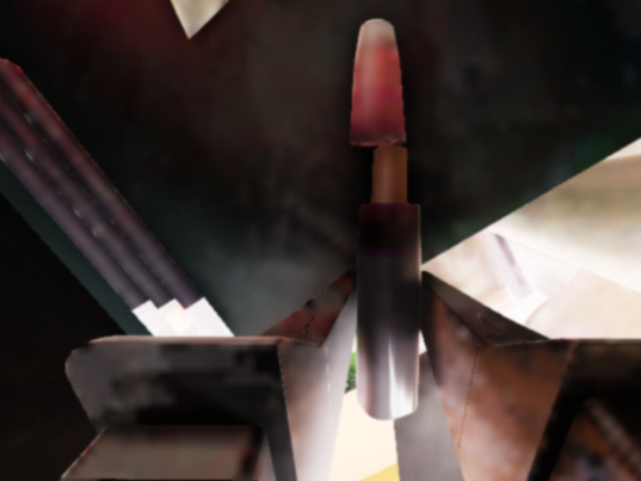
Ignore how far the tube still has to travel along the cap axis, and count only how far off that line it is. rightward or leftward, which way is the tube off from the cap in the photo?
rightward

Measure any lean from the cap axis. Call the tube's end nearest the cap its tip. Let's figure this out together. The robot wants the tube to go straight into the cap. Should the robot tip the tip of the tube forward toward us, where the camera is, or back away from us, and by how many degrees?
Forward toward us, 8 degrees.

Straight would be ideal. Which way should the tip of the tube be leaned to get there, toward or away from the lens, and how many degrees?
Toward the lens, 8°

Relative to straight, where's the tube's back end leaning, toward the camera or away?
It's leaning toward the camera.
